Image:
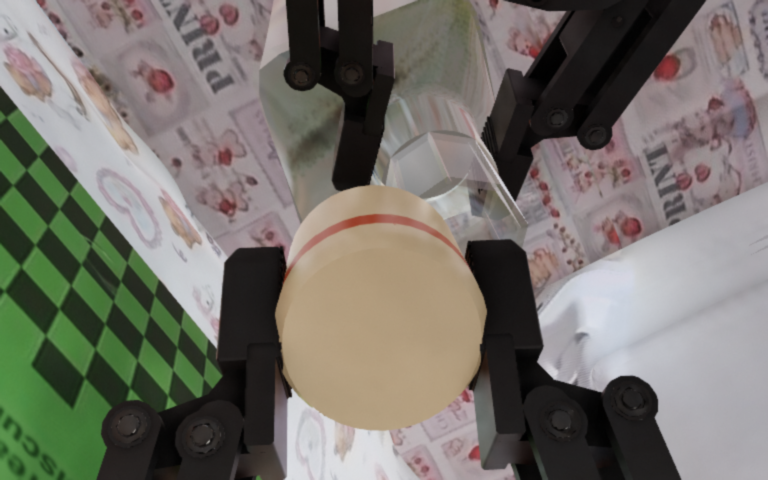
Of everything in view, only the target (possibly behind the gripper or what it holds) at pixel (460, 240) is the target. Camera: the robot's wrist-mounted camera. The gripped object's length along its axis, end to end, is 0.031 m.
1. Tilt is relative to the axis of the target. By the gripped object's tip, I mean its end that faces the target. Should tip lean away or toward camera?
toward
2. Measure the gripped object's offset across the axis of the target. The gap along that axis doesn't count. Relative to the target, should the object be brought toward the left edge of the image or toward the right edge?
It should be brought toward the right edge.
